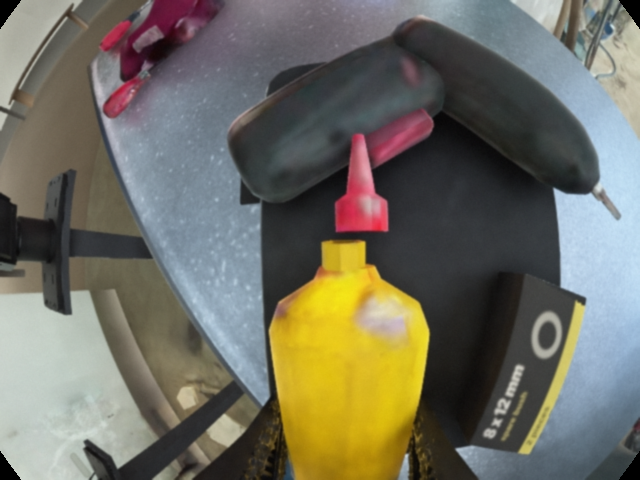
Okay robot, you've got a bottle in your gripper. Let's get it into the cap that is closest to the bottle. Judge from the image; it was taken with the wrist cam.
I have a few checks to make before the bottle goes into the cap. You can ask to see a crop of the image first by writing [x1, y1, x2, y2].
[260, 220, 450, 410]
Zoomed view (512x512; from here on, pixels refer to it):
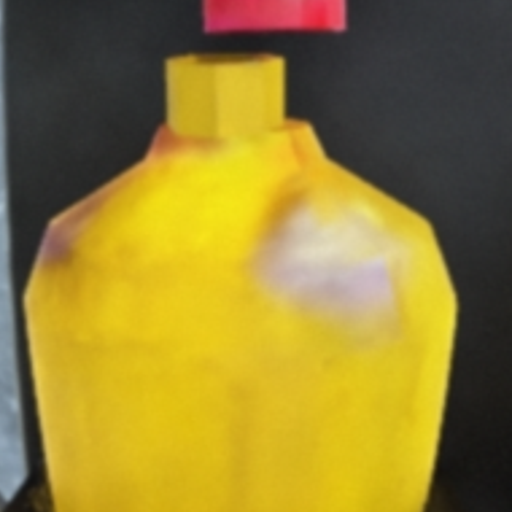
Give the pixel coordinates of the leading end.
[224, 58]
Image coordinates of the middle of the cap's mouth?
[274, 29]
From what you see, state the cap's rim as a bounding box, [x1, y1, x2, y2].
[215, 27, 334, 30]
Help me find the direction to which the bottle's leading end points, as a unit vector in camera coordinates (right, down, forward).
[-0.03, -1.00, -0.08]
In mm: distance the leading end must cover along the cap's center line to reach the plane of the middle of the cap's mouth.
4 mm
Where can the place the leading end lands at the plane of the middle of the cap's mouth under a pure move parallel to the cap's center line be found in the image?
[224, 28]
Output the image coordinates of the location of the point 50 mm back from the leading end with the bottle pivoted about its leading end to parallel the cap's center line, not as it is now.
[218, 407]
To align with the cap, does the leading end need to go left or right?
right
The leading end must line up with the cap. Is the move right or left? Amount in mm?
right, 7 mm
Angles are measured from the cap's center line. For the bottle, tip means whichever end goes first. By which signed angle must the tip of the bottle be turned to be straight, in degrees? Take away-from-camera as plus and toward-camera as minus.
+4°
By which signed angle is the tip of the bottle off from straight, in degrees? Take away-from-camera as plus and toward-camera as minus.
-4°
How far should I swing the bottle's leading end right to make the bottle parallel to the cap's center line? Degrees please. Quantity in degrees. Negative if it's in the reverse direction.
1
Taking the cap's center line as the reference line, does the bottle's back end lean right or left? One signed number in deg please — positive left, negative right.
-1
